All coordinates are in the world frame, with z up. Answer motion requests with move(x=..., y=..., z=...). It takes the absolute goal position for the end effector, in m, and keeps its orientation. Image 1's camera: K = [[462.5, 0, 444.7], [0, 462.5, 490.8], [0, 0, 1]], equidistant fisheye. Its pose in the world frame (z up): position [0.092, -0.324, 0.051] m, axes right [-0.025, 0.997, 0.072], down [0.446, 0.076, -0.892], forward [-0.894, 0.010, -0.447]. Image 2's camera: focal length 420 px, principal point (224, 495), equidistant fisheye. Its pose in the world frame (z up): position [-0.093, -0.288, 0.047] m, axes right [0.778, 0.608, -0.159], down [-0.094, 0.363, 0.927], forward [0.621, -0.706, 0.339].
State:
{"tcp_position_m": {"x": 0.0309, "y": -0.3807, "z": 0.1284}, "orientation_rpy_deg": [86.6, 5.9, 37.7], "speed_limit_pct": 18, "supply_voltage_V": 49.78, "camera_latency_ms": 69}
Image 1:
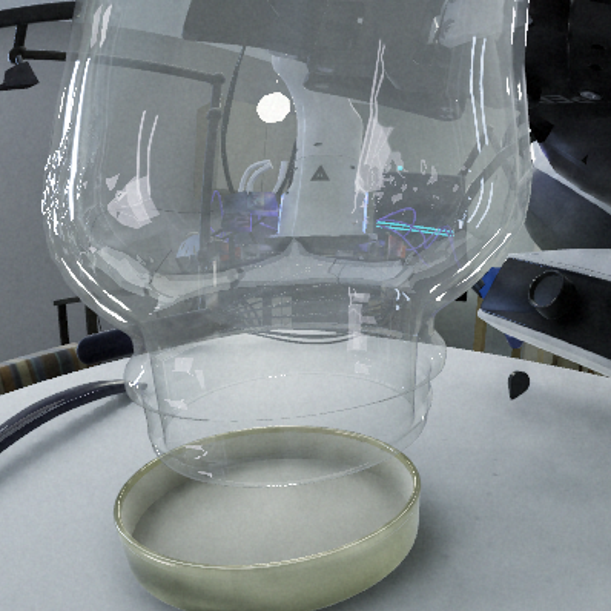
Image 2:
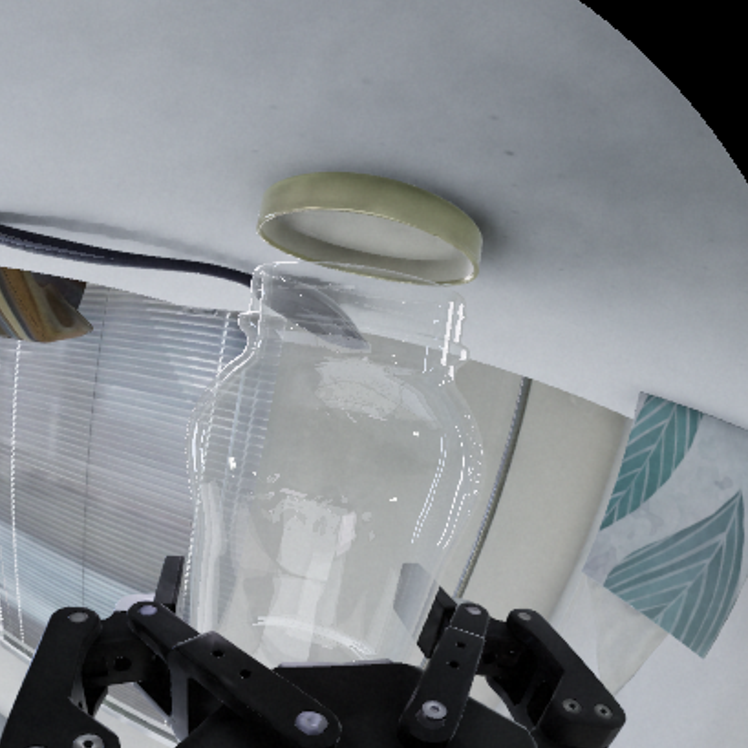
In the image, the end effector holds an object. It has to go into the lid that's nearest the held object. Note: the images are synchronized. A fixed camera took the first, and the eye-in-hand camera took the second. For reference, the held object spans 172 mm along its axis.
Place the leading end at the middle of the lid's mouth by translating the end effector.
move(x=0.0374, y=-0.3845, z=0.1171)

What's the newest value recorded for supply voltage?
49.78 V
